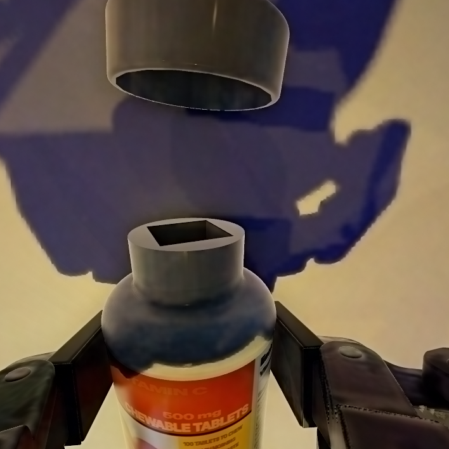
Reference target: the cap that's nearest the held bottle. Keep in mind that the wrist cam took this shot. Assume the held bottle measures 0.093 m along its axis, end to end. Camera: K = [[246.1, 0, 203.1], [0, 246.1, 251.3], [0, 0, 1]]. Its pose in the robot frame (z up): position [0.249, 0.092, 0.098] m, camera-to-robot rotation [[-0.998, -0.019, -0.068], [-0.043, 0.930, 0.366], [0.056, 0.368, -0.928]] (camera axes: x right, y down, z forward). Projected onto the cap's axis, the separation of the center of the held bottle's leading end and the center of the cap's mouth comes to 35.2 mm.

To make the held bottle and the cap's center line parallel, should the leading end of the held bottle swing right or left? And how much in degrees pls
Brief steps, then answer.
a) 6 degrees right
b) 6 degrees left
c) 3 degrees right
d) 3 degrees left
Leading end at (186, 230)
50 mm back along its center line: (192, 359)
If it were straight, that would be at (177, 357)
The difference has a component of 14.4 px right
At about 2.66 px/mm, that's 14.4 / 2.66 = 5.4 mm
Its rear end leans asin(5.4 / 50) = 6° that way, so its leading end points left
Final answer: a

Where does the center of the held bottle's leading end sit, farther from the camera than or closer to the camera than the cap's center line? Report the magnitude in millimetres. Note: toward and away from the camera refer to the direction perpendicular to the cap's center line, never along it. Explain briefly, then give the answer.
Leading end at (186, 230), cap at (195, 95)
Gap along the axis ≈ 35.2 mm
Pushed straight in, it lands at (196, 97)
Its miss has a component of 2.0 px farther from the camera
Scale that way ≈ 0.89 px/mm
Offset = 2.0 / 0.89 = 2.2 mm
Final answer: Farther, 2.2 mm

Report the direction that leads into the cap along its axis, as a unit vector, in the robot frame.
[-0.05, -1.00, 0.00]

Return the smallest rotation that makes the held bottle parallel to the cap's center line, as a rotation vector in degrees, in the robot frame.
[-1, 0, -6]

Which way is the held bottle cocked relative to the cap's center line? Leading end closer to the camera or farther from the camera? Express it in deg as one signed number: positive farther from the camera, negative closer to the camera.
+1

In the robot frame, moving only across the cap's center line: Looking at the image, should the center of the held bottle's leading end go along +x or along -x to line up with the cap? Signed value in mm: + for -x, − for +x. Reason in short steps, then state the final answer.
Move right ≈ -0.3 mm, along [-1.00, 0.05, 0.01]
Move farther from the camera ≈ -2.2 mm, along [-0.01, 0.00, -1.00]
x: -0.3 × -1.0 + -2.2 × -0.01 = 0.3 mm
Final answer: -0.3

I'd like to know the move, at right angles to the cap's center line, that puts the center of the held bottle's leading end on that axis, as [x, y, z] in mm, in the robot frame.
[0.4, 0.0, 2.2]

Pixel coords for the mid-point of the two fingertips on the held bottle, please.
(191, 326)

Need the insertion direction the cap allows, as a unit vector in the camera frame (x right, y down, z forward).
[0.09, -0.93, -0.36]

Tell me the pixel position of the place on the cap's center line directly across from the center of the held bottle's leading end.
(185, 232)
